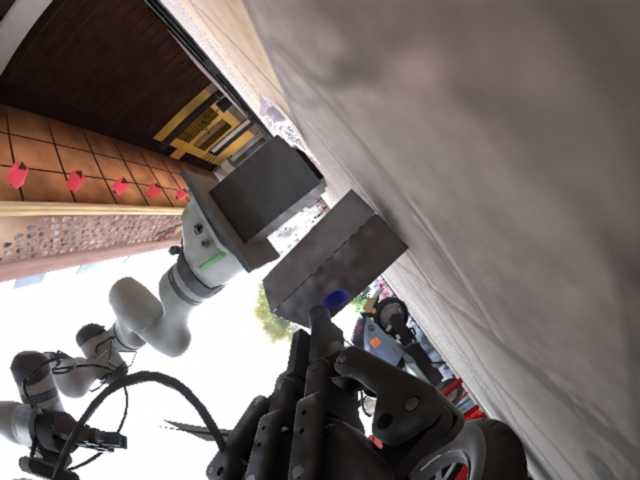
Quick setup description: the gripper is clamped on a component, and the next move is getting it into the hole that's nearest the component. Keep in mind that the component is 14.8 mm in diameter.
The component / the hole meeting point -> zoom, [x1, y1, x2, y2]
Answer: [270, 250, 370, 350]
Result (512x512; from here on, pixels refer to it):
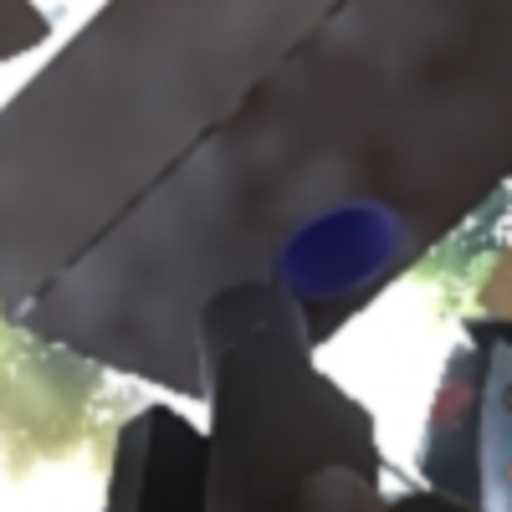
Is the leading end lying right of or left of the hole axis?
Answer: Left
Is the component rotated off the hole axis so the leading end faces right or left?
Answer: Right
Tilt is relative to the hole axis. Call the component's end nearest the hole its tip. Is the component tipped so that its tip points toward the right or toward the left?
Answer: Its tip points toward the right.
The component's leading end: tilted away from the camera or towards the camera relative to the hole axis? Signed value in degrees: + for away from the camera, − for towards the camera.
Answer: 5
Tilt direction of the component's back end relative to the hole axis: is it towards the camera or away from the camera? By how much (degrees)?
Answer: Towards, 5°
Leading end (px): [248, 308]
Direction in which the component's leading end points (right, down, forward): [-0.13, -0.55, 0.82]
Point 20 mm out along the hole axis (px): [393, 356]
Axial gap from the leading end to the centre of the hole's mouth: 3.0 mm
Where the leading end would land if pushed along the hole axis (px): [241, 293]
